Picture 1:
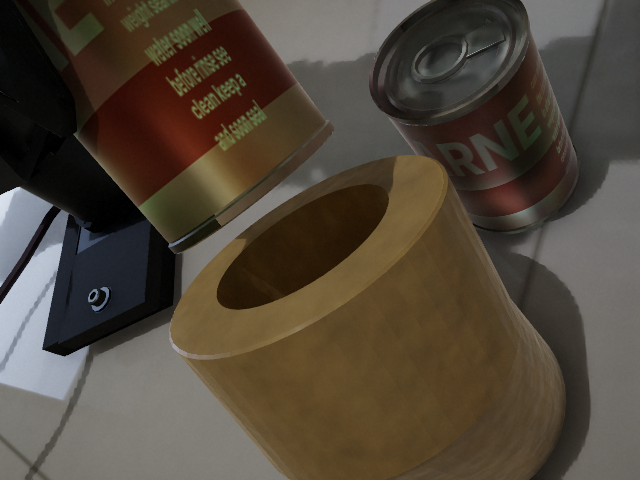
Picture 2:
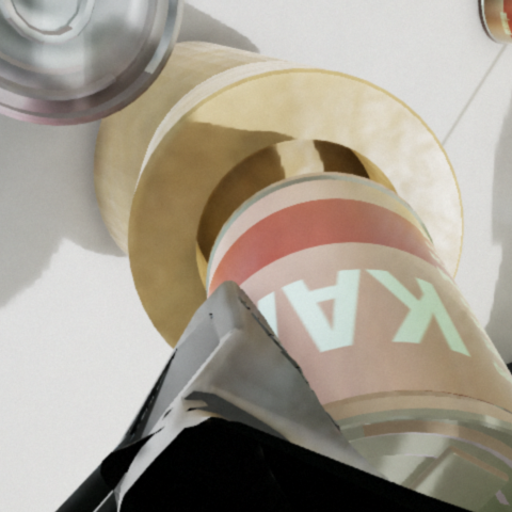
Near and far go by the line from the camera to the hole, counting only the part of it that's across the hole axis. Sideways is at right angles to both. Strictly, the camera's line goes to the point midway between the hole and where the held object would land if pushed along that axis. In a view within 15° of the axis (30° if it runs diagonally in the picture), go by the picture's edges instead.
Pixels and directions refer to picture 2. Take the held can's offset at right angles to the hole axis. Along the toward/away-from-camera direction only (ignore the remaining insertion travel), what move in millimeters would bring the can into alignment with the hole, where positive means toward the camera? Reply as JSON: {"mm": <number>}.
{"mm": 2.4}
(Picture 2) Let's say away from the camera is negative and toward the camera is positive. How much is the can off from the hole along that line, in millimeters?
-2.4 mm
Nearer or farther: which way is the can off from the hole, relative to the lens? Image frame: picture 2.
Farther
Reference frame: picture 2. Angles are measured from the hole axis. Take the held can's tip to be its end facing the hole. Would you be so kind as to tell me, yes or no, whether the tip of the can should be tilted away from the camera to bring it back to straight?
Yes
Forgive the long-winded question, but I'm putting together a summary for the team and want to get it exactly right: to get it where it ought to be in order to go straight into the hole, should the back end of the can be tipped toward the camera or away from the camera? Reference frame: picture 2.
Toward
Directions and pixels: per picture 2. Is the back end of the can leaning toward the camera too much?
No
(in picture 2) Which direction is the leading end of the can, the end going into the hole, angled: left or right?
right
